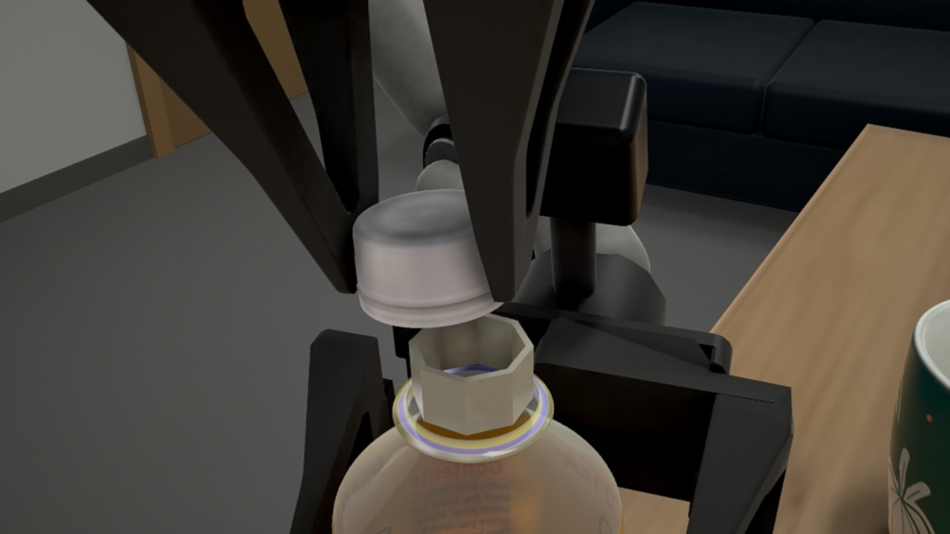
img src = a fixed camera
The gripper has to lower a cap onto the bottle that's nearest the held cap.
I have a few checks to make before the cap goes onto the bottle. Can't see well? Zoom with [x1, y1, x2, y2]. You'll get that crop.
[270, 160, 630, 520]
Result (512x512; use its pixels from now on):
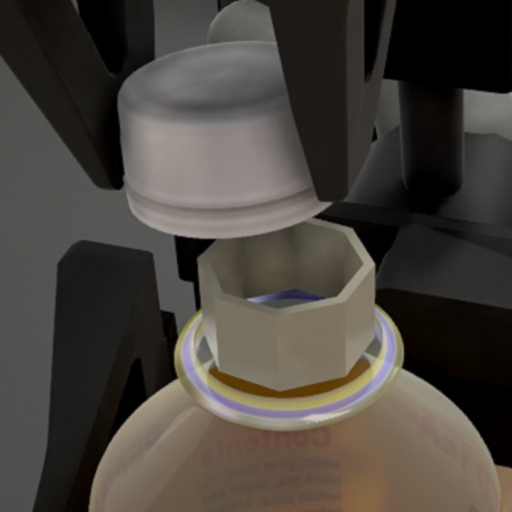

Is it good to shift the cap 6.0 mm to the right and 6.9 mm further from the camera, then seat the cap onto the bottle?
No. That move goes the wrong way. Swing the cap's top 3° to the right and 6° nearer to the camera, pivoting on its lower end. Shift the cap 6.0 mm to the right and 6.9 mm nearer to the camera. Then guide it straight on.
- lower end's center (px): (237, 185)
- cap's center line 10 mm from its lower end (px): (229, 118)
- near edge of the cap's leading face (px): (237, 237)
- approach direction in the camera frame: [0.03, 0.86, 0.50]
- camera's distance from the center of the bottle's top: 17.1 cm
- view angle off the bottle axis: 55°
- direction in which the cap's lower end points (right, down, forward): [0.09, 0.90, 0.42]
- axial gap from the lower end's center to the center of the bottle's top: 8.1 mm
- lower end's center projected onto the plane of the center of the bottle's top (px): (240, 234)
